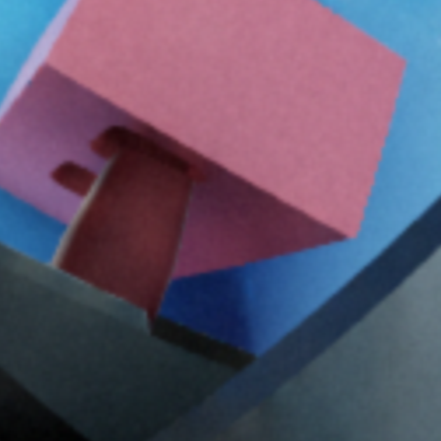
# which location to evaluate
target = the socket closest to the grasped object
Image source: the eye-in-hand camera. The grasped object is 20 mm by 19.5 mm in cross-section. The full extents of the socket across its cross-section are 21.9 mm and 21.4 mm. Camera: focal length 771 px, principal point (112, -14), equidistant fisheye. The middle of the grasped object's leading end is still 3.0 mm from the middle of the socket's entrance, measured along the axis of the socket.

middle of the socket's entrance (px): (145, 161)
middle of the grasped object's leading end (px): (149, 173)
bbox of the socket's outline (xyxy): [83, 120, 214, 196]
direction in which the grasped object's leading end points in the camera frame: [0.37, -0.77, 0.53]
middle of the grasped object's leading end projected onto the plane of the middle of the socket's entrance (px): (155, 160)

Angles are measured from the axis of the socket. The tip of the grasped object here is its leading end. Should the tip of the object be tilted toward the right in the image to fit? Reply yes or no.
yes

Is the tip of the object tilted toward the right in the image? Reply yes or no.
no

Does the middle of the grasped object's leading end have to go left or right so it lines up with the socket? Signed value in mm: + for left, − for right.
1.7

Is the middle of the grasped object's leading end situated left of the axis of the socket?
no

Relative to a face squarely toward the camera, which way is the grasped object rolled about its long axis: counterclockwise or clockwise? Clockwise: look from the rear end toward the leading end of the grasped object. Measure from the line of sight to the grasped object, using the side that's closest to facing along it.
clockwise
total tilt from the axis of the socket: 3 degrees
